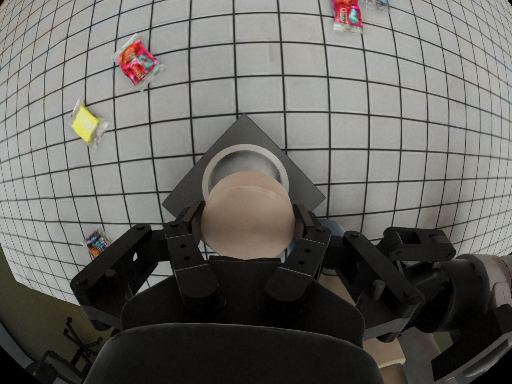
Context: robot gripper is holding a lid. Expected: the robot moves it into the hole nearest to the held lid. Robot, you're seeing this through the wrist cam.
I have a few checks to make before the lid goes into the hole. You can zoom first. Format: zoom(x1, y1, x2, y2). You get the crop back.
zoom(170, 110, 360, 300)
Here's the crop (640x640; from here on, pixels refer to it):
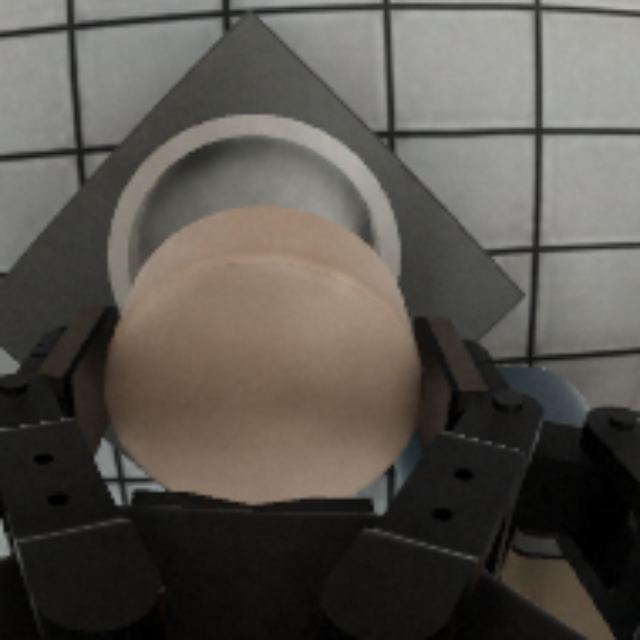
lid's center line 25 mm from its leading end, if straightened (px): (263, 383)
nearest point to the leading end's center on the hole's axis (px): (248, 298)
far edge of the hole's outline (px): (243, 380)
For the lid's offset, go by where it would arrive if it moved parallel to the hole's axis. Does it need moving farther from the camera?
No.
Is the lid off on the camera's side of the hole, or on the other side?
the other side
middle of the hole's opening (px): (253, 263)
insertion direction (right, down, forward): [-0.01, -0.27, 0.96]
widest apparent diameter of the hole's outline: 253 px
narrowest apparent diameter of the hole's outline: 243 px
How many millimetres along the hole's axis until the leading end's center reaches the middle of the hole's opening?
Can't tell exactly when looking along the axis: probably 15 to 36 mm. A look from the side would help.
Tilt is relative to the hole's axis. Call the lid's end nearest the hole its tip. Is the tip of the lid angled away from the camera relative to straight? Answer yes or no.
no
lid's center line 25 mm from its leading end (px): (262, 404)
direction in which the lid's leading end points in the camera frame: [0.00, -0.45, 0.89]
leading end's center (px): (265, 338)
